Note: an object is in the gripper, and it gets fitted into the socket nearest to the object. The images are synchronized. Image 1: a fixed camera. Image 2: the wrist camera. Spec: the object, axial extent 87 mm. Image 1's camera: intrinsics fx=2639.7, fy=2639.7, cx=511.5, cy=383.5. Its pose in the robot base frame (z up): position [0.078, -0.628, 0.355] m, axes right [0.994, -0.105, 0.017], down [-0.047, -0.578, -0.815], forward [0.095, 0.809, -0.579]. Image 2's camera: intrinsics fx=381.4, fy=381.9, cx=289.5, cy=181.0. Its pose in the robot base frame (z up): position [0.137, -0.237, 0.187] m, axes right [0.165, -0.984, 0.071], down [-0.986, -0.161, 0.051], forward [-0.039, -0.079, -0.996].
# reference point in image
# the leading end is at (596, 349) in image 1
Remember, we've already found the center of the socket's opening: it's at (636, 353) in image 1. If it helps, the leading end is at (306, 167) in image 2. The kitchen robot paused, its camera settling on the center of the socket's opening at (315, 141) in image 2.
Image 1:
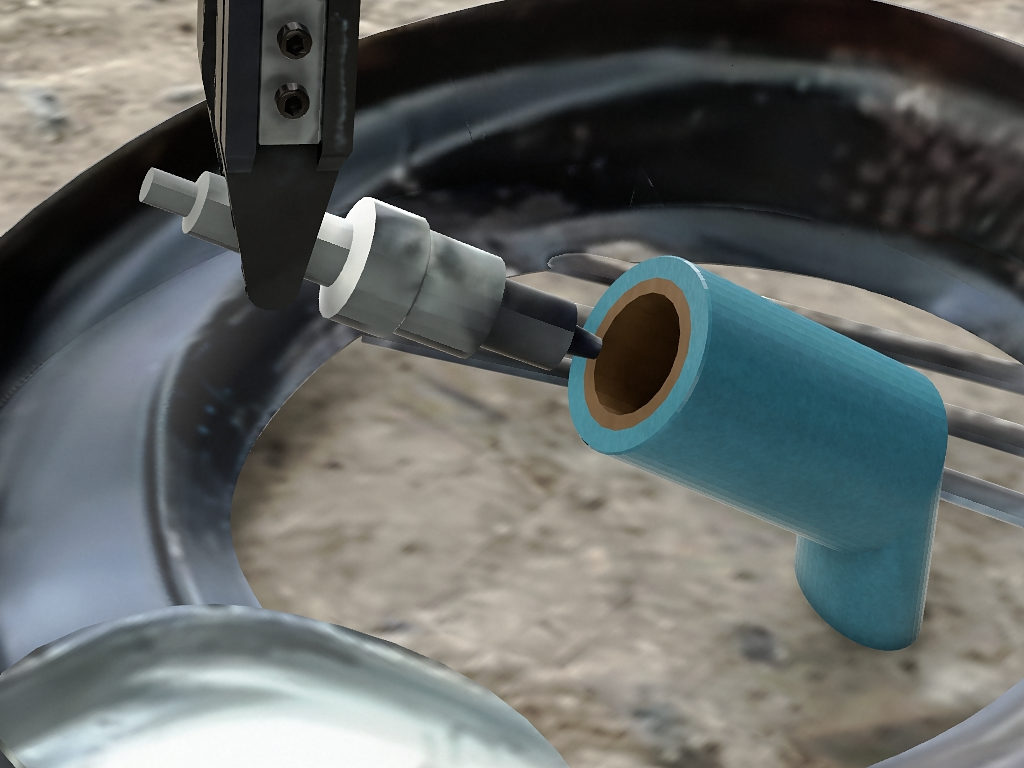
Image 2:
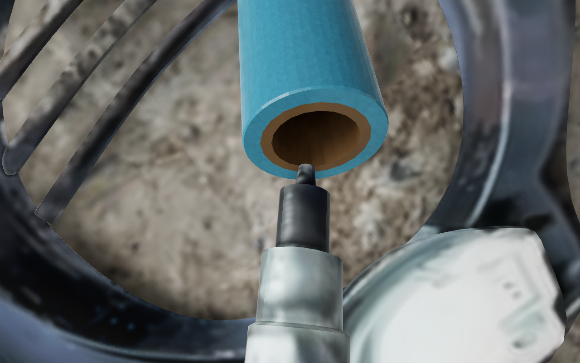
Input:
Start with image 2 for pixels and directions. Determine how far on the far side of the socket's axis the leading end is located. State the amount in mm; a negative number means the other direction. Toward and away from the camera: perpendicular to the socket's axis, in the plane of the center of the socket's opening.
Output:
2.8
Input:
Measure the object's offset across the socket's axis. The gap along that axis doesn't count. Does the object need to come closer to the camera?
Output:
Yes.
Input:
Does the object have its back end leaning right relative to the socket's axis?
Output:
No
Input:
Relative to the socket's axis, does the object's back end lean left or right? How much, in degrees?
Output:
9° left
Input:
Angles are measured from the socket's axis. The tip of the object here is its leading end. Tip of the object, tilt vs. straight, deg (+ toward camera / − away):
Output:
5°
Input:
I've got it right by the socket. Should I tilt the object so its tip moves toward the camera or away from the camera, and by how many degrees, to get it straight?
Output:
Tip away from the camera, 5°
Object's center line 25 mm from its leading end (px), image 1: (473, 303)
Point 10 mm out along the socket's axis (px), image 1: (594, 334)
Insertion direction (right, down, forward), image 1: [0.76, 0.32, 0.56]
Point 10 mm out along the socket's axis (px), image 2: (320, 174)
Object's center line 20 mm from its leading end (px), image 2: (303, 243)
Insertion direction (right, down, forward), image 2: [-0.09, -0.85, 0.53]
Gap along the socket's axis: 5.5 mm
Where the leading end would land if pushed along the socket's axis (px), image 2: (304, 149)
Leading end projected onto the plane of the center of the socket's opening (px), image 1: (620, 359)
